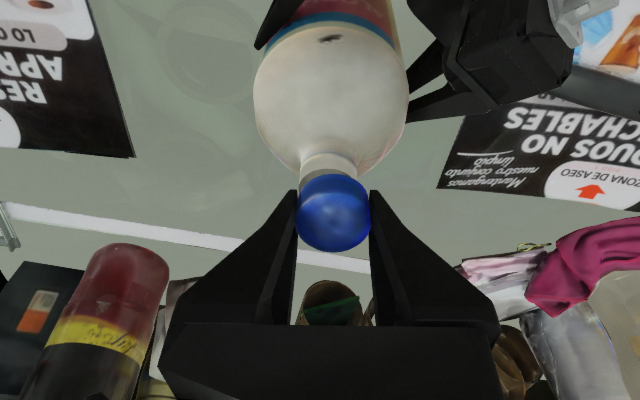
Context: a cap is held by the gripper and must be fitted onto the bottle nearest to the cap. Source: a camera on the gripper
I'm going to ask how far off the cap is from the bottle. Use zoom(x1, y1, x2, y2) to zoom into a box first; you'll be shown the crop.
zoom(260, 140, 380, 260)
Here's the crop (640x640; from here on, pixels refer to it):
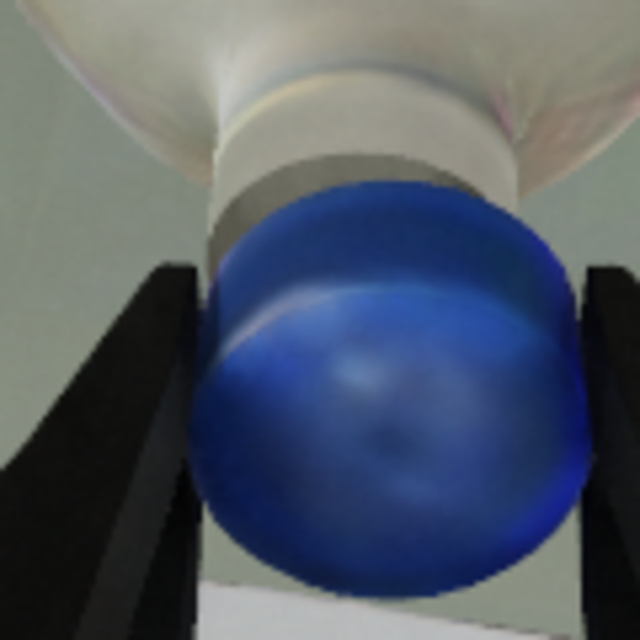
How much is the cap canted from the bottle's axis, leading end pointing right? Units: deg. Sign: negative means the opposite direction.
0
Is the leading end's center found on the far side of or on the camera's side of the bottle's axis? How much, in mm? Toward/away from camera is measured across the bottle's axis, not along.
camera's side, 0.2 mm
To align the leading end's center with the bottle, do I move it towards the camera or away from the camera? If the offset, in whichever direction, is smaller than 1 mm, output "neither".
neither
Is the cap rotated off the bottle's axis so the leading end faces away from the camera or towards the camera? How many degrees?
away, 8 degrees
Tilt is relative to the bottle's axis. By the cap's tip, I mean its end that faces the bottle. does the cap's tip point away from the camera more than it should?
yes
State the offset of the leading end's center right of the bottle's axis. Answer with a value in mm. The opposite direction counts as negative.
2.2
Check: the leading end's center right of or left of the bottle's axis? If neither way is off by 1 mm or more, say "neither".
right
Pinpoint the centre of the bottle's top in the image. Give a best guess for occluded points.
(362, 269)
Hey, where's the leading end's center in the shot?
(390, 335)
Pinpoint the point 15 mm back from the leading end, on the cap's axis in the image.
(388, 470)
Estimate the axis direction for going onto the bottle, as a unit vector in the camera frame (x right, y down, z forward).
[0.03, -0.72, 0.69]
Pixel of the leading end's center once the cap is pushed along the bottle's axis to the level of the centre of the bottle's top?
(391, 268)
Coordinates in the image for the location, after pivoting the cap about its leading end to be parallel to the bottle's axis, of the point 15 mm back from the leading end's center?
(387, 491)
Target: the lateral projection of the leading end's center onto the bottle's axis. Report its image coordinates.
(360, 336)
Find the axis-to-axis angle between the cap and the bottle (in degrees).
8 degrees
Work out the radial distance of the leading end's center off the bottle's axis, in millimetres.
2.2 mm
